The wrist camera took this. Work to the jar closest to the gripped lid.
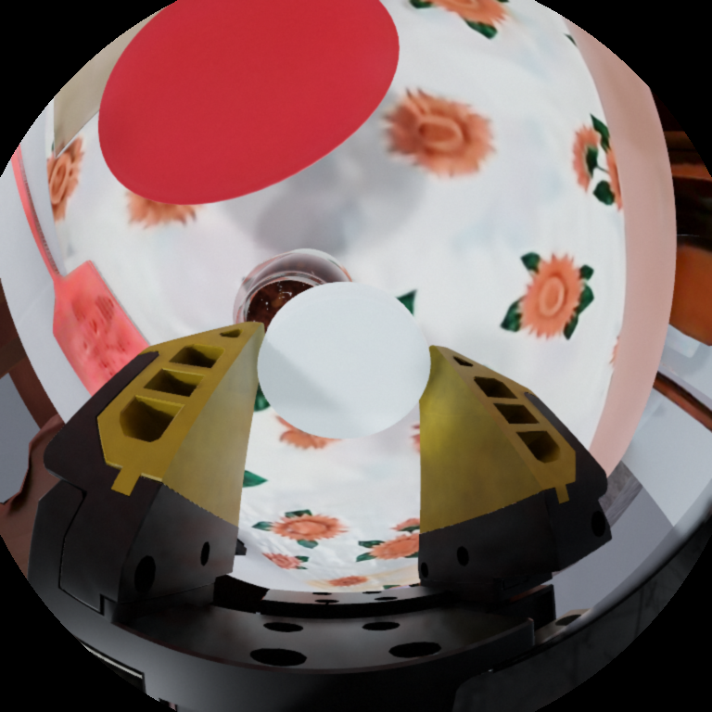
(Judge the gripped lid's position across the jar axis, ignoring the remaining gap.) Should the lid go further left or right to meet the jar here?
left
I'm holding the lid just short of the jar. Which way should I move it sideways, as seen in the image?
Left.
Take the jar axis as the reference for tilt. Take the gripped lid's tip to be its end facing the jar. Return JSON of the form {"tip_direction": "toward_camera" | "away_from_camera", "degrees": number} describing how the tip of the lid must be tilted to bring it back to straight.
{"tip_direction": "away_from_camera", "degrees": 5}
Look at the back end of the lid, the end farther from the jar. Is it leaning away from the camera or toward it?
Away
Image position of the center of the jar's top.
[289, 334]
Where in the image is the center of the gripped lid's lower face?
[343, 361]
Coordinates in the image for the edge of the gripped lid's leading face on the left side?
[263, 348]
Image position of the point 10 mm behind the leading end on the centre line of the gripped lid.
[344, 378]
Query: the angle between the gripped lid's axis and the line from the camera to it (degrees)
32 deg
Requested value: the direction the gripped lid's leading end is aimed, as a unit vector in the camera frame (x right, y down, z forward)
[-0.08, -0.52, 0.85]
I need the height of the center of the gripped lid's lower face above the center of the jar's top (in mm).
25.3 mm
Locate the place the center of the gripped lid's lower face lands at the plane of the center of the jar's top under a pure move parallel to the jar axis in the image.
[342, 334]
